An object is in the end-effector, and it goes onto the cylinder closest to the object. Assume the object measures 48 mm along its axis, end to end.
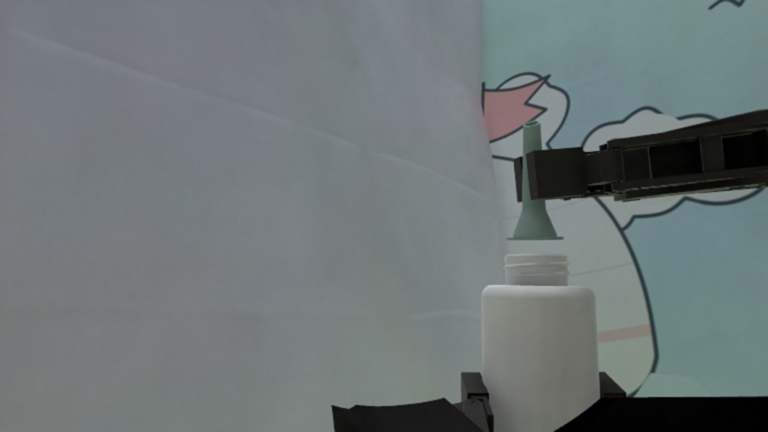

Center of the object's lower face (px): (534,239)
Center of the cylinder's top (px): (535,254)
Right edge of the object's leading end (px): (563,239)
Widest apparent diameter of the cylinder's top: 63 px
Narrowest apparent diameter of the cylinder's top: 3 px
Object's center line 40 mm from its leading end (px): (532,139)
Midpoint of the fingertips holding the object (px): (517,178)
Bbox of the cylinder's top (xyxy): [504, 253, 567, 256]
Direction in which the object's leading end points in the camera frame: [0.01, 1.00, -0.04]
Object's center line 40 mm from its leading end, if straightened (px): (530,141)
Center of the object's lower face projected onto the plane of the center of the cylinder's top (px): (535,254)
